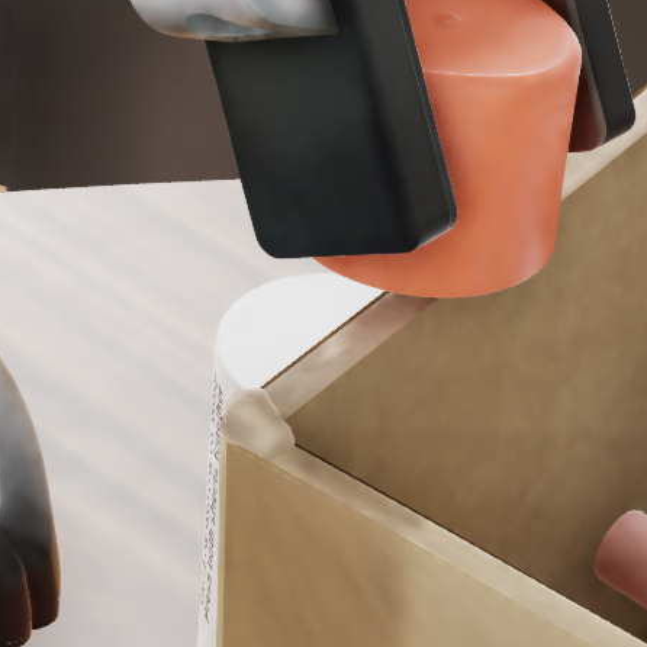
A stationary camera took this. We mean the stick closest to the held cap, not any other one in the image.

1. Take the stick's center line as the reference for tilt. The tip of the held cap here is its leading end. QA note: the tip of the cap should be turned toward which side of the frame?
Right
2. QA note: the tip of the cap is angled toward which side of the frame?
Left
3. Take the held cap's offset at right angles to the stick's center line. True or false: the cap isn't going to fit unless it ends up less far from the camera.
False
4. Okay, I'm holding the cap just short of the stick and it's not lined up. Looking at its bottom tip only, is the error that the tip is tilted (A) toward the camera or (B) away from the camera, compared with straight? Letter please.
A
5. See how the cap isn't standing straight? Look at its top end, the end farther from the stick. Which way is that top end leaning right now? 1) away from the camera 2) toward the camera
1
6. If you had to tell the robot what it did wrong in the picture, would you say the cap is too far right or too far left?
I'd say it's too far right.
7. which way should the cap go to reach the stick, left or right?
left
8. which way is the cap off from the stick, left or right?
right
